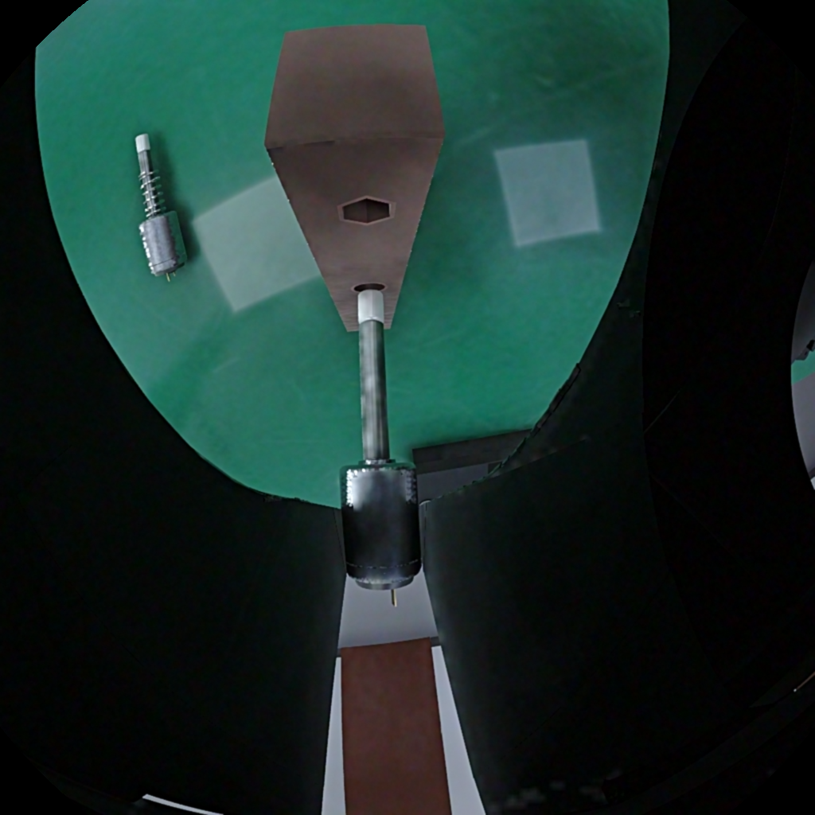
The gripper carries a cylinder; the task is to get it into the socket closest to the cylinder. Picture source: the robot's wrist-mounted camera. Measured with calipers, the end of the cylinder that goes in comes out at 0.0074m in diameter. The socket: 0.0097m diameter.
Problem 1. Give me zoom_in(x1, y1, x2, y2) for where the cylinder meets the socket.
zoom_in(290, 270, 430, 410)
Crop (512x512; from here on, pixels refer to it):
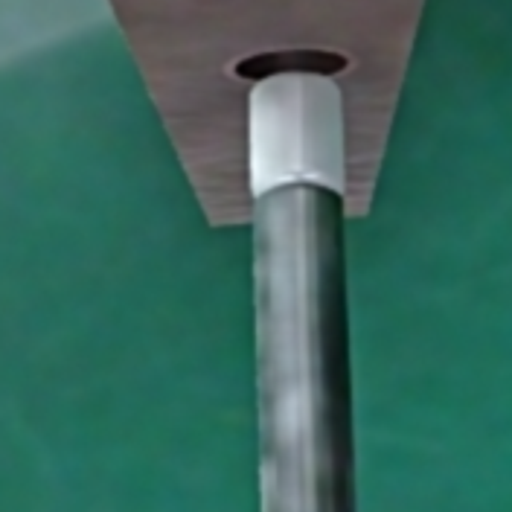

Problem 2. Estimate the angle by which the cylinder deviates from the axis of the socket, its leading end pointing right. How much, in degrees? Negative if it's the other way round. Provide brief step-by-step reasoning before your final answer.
Leading end at [295, 87]
30 mm back along its center line: [307, 443]
If it were straight, that would be at [317, 450]
The difference has a component of 10.1 px left
At about 12.77 px/mm, that's 10.1 / 12.77 = 0.8 mm
Its back end leans asin(0.8 / 30) = 2° that way, so its leading end points right
=> +2

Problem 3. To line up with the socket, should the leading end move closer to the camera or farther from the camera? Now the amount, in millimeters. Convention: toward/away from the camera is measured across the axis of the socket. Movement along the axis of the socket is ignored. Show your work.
Leading end at [295, 87], socket at [291, 66]
Gap along the axis ≈ 2.8 mm
Pushed straight in, it lands at [293, 56]
Its miss has a component of 10.2 px closer to the camera
Scale that way ≈ 3.35 px/mm
Offset = 10.2 / 3.35 = 3.0 mm
=> farther, 3.0 mm

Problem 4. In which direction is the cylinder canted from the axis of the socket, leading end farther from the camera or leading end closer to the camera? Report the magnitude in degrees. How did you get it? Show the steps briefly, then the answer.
If it were straight, the cylinder would be seen about 75° from end-on
It's seen about 63° from end-on
Its back end leans 75 - 63 = 12° closer to the camera, so its leading end points farther from the camera
=> farther, 12°
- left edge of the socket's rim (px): [234, 70]
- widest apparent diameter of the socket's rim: 114 px
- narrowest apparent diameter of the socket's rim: 31 px
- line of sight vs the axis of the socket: 74°
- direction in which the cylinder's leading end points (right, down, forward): [-0.06, -0.99, 0.15]
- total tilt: 12°
